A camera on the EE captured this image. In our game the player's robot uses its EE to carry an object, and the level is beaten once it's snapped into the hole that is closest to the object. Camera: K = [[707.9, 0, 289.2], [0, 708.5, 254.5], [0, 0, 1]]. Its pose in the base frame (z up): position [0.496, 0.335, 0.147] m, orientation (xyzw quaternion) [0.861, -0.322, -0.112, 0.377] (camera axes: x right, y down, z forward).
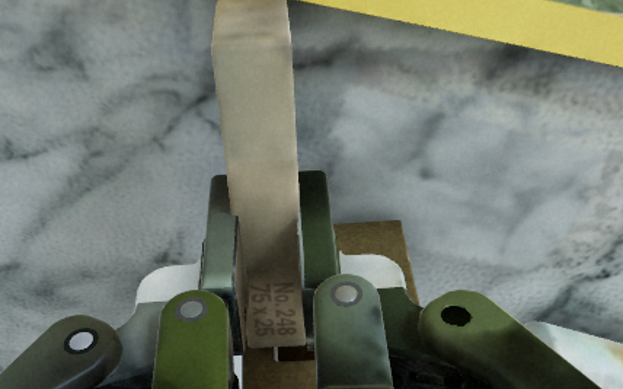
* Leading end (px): (276, 312)
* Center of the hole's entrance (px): (303, 318)
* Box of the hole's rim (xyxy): [271, 277, 338, 363]
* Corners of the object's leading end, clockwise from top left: (248, 281), (301, 278), (306, 346), (247, 350)
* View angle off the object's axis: 47°
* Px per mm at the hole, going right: 3.9
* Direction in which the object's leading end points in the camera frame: [0.05, 0.78, 0.62]
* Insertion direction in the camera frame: [0.05, 0.69, 0.72]
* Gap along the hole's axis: 2.6 mm
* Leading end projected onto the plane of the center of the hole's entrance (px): (276, 318)
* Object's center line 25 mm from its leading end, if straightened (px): (269, 243)
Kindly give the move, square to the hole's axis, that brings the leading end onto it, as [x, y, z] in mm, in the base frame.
[5.5, -4.2, 0.4]
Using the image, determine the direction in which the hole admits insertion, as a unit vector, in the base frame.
[-0.60, -0.80, 0.00]
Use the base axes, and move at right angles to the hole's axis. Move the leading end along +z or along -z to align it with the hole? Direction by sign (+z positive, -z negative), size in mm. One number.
0.4
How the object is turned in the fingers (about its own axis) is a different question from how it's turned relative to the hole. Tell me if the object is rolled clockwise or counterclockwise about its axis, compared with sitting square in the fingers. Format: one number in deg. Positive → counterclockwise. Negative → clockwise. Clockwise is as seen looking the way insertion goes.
1
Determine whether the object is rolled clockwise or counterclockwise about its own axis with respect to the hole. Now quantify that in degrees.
0°
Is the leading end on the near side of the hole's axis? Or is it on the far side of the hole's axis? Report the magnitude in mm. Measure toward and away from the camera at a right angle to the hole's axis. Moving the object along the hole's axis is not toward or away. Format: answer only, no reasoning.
0.4 mm to the far side
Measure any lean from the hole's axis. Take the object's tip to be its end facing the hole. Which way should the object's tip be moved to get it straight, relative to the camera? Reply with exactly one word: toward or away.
away
